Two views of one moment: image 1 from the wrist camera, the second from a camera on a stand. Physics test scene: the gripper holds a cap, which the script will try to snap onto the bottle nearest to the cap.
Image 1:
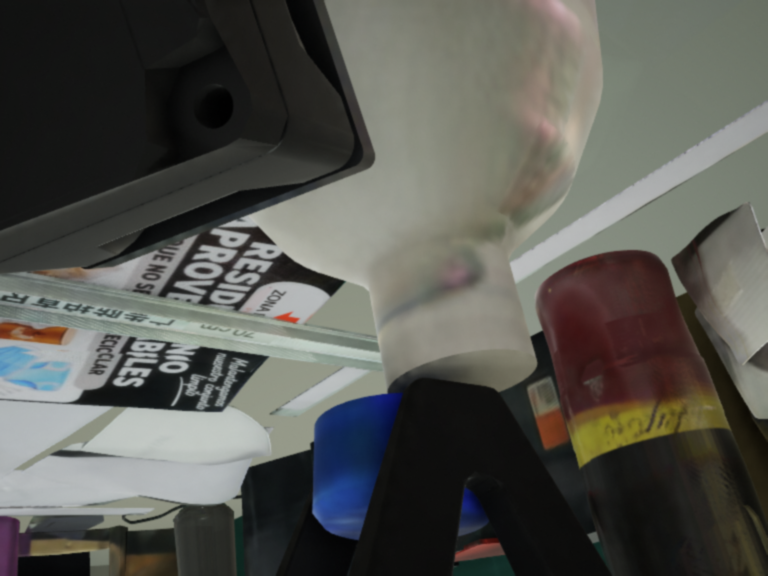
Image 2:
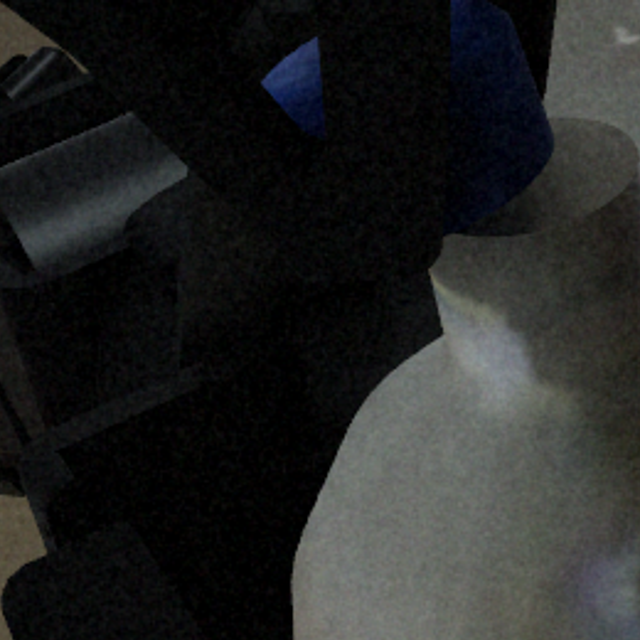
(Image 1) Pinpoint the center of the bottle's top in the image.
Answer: (462, 380)
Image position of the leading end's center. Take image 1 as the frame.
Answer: (402, 427)
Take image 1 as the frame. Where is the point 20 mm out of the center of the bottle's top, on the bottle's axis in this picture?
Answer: (491, 507)
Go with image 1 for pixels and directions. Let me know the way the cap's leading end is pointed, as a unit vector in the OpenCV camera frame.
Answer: [-0.03, -0.85, 0.52]
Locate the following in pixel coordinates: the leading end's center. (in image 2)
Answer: (423, 184)
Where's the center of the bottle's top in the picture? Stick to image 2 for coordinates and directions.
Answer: (524, 174)
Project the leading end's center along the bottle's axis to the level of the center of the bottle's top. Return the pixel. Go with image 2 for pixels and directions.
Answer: (431, 221)
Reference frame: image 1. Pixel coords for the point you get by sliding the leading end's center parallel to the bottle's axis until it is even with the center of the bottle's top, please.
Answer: (397, 401)
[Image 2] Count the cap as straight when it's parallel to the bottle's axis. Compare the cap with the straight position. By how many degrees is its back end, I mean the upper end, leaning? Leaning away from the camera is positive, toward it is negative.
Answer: +5°
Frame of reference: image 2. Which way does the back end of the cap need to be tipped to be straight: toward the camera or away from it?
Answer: The back end needs to be tipped toward the camera.
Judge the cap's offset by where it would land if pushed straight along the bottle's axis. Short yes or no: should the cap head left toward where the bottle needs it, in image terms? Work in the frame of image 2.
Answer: No
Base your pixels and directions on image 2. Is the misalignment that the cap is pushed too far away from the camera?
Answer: No
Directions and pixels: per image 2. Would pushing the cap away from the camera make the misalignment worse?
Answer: No
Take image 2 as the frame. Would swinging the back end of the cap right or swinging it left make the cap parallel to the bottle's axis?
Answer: Right
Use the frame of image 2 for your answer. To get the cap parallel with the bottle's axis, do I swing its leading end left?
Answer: Yes
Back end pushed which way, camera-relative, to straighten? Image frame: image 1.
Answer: Away from the camera.
